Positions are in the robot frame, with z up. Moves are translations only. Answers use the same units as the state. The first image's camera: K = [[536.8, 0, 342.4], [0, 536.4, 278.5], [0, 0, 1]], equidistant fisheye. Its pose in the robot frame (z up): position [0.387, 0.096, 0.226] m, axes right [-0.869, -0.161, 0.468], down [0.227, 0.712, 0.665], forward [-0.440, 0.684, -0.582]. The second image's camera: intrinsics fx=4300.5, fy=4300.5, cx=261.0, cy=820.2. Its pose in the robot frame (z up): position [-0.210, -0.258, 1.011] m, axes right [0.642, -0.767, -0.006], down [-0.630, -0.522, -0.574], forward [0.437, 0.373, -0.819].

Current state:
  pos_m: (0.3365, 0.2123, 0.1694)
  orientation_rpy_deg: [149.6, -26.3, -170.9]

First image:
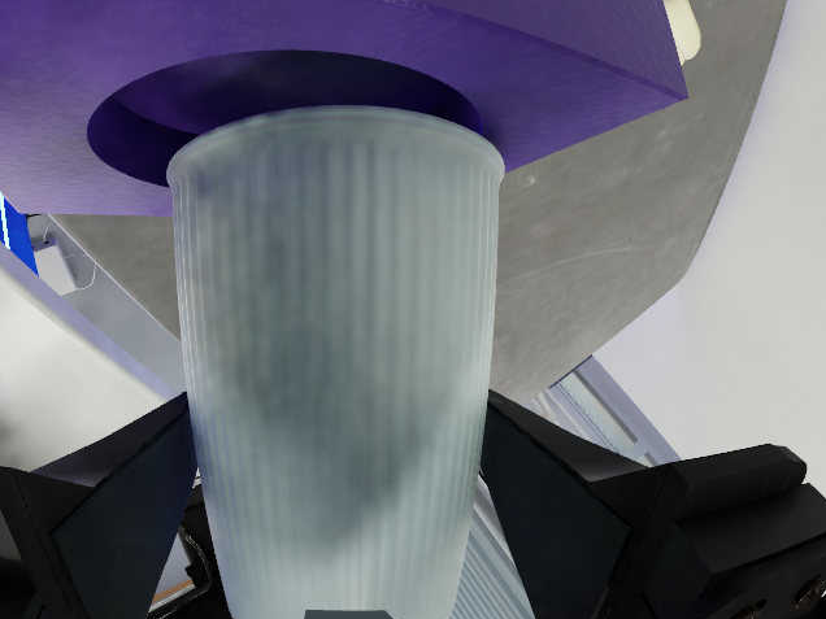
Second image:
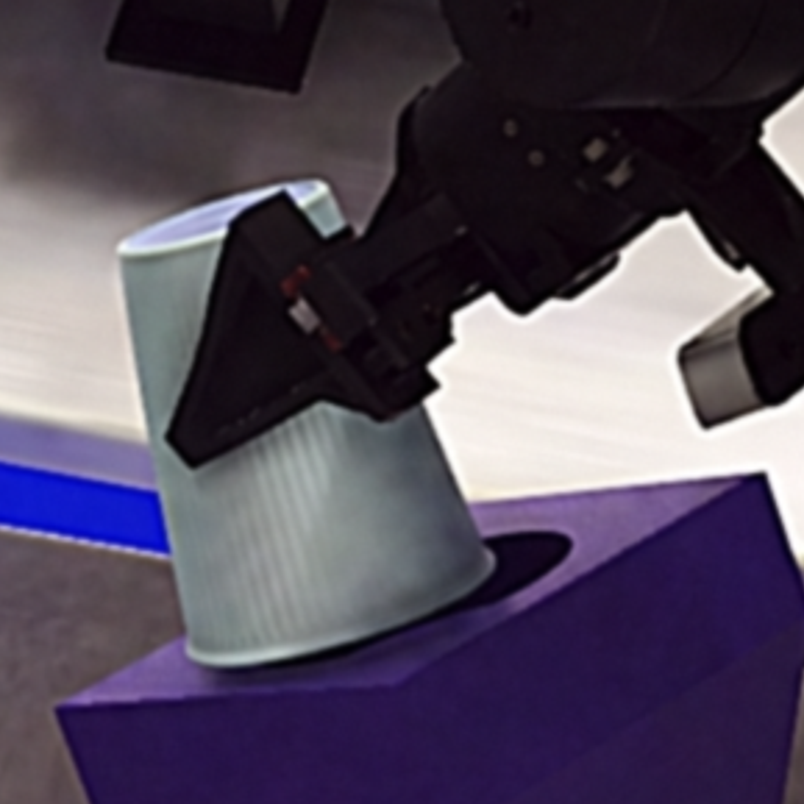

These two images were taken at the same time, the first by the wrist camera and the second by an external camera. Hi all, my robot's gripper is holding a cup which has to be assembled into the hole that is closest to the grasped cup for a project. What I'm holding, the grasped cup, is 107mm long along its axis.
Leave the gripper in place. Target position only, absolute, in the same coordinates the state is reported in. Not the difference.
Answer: (0.3365, 0.2123, 0.1694)
